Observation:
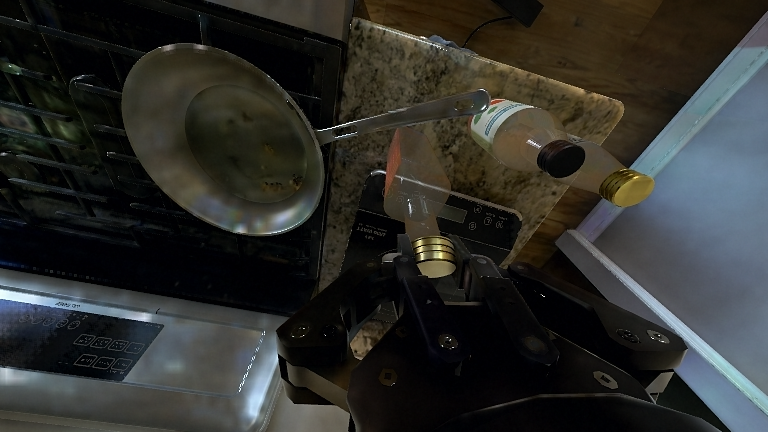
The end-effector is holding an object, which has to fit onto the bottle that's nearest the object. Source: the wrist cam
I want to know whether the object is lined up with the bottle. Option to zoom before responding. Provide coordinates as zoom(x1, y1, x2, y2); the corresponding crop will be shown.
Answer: zoom(390, 190, 490, 290)
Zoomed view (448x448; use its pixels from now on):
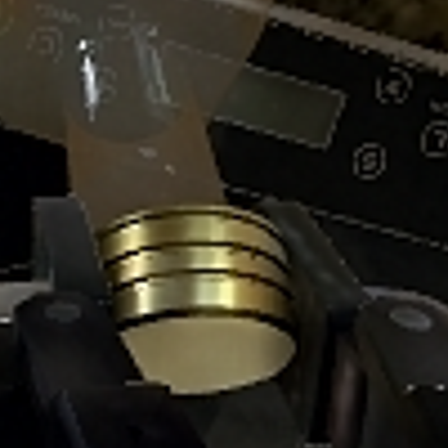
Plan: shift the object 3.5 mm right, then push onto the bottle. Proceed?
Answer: No. That move goes the wrong way. Tilt the object's tail end 4° right and 21° toward the camera, pivoting on its leading end. Shift the object 3.5 mm left. Then guide it straight on.
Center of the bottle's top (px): [152, 233]
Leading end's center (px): [179, 254]
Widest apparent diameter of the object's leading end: 205 px
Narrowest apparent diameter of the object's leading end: 93 px
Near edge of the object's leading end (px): [167, 205]
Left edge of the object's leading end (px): [79, 265]
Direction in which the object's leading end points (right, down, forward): [0.01, -0.82, 0.58]
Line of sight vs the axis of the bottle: 40°
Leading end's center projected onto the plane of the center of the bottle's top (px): [174, 230]
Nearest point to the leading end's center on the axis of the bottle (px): [156, 257]
